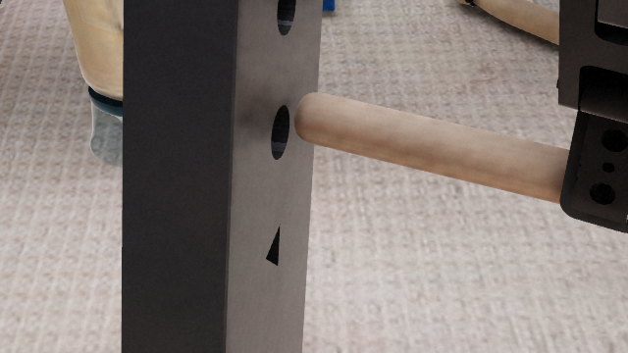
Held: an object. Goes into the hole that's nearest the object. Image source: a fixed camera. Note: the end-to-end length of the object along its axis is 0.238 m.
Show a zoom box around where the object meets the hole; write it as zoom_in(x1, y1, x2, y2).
zoom_in(200, 0, 470, 270)
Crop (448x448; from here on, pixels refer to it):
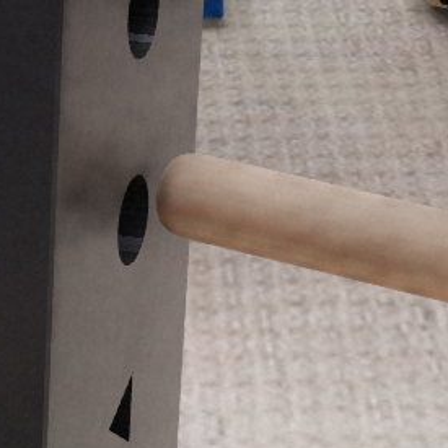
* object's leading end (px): (165,189)
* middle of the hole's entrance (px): (133,220)
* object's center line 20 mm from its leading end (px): (270,213)
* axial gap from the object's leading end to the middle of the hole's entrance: 3 mm
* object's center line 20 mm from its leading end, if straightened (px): (275,204)
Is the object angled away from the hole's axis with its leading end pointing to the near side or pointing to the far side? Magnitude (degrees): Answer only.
far side, 5 deg
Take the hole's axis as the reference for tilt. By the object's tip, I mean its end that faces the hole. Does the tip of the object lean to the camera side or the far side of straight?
It leans to the far side, by 5°.
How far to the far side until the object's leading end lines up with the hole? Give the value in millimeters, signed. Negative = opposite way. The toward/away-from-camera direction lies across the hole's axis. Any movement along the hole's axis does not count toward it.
-6
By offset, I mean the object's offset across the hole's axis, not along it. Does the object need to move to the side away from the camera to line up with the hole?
No
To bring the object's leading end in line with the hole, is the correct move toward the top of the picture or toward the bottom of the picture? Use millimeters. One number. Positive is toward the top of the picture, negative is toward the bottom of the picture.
-6
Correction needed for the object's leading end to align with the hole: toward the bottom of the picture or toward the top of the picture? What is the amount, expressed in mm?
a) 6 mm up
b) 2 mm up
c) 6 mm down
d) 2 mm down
c
